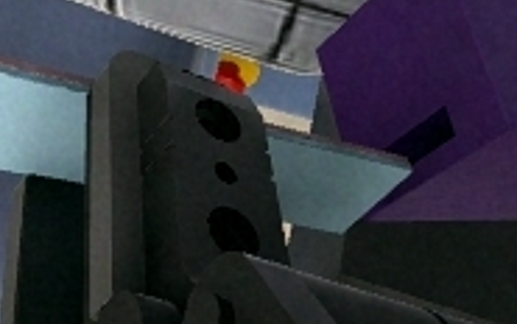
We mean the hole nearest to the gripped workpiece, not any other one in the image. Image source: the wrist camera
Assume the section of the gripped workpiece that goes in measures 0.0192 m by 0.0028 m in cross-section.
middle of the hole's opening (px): [409, 148]
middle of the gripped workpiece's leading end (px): [373, 196]
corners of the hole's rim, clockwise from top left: [369, 159], [445, 105], [455, 135], [377, 187]
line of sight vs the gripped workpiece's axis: 48 degrees
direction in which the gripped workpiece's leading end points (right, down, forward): [0.87, 0.26, 0.43]
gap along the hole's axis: 5 mm
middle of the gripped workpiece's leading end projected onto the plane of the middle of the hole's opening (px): [398, 196]
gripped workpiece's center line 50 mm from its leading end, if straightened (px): [91, 197]
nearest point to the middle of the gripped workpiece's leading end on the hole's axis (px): [384, 147]
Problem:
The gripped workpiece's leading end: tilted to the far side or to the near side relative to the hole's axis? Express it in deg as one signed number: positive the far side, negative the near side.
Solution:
5
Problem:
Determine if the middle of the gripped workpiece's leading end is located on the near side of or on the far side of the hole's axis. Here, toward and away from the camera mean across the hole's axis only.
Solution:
far side
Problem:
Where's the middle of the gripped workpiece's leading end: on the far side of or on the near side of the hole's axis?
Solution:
far side
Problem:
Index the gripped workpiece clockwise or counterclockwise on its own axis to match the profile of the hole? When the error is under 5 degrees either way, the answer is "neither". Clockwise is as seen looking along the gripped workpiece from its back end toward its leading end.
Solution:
clockwise
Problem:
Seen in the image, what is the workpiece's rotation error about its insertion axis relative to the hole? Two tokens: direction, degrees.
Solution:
anticlockwise 12
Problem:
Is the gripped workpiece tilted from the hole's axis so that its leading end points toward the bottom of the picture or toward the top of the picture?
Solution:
down
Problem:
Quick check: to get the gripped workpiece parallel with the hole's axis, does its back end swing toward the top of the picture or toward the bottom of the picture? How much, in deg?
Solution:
down, 10 degrees
